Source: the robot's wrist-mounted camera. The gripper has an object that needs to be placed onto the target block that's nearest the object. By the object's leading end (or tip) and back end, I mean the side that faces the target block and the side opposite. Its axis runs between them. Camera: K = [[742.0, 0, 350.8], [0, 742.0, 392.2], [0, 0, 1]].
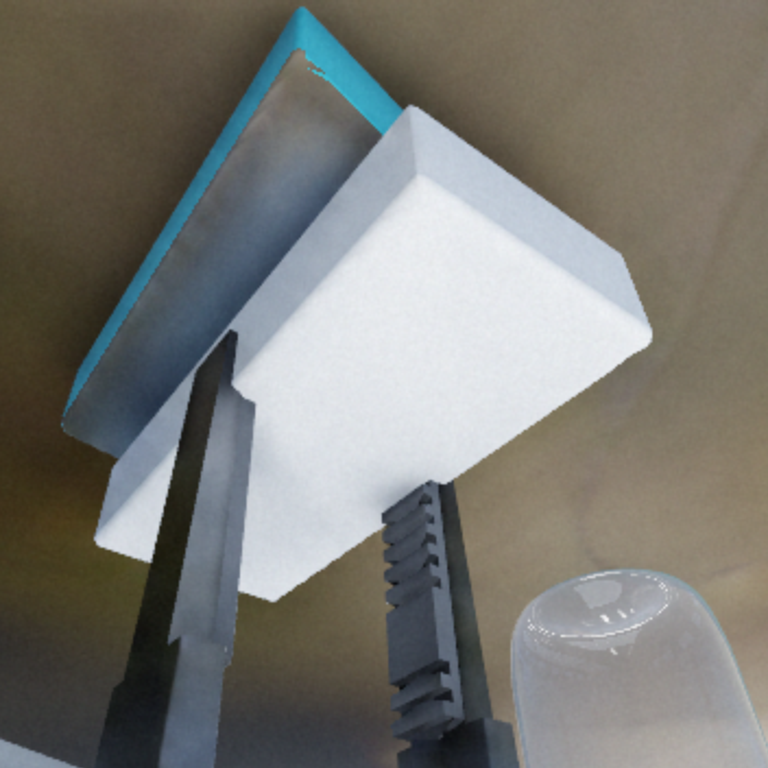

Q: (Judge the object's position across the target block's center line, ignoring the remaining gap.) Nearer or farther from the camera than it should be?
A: nearer
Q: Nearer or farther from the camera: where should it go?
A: farther
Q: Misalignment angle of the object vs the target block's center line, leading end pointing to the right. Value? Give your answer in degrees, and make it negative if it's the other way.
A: 0.3
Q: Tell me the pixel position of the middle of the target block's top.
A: x=244, y=345
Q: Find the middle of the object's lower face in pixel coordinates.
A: x=328, y=381
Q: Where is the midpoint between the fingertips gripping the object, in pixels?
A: x=327, y=407
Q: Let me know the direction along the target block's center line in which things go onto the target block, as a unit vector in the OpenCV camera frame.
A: [-0.01, -0.73, 0.68]
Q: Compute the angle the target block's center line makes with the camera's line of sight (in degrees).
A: 44.0°
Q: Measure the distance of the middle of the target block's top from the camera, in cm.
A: 15.5 cm
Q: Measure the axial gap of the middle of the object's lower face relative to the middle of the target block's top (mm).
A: 13 mm
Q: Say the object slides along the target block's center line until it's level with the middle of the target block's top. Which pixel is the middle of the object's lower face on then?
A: x=329, y=335
